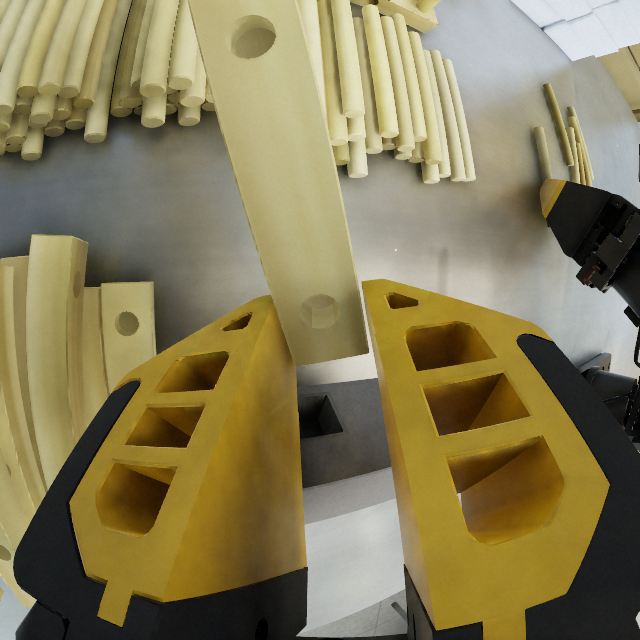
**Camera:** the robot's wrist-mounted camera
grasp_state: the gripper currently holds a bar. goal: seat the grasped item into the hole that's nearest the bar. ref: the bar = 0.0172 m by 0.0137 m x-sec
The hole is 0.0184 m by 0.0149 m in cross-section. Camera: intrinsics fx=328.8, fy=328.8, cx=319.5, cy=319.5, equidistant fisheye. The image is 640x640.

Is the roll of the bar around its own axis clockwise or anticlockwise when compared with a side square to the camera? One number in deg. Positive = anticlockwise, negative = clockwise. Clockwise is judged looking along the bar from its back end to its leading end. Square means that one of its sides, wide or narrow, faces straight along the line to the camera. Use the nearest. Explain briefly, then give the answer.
Across its leading end, its midline runs from [296, 349] to [365, 336]
Square to the camera, that would run from [296, 351] to [365, 334]
So it's rolled about 5° clockwise
=> -5
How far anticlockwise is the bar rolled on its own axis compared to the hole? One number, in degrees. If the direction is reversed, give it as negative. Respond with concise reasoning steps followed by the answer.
Across its leading end, its midline runs from [296, 349] to [365, 336]
Matched to the hole, that would run from [297, 356] to [362, 330]
So it's rolled about 18° clockwise
=> -18
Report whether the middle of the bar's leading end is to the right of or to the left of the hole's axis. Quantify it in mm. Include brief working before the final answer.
Leading end at [330, 343], hole at [307, 416]
Gap along the axis ≈ 29.0 mm
Pushed straight in, it lands at [305, 415]
Its miss has a component of 2.1 px to the left
Scale that way ≈ 3.34 px/mm
Offset = 2.1 / 3.34 = 0.6 mm
=> 0.6 mm left
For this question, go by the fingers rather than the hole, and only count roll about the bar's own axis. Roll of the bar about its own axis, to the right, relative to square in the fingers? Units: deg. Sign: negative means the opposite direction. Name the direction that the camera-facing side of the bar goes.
+4
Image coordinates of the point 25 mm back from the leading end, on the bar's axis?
[307, 247]
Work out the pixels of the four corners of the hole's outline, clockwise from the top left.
[271, 400], [326, 394], [343, 431], [284, 441]
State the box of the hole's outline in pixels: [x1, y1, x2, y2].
[271, 394, 343, 441]
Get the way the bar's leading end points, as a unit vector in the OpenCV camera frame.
[0.21, 0.81, 0.54]
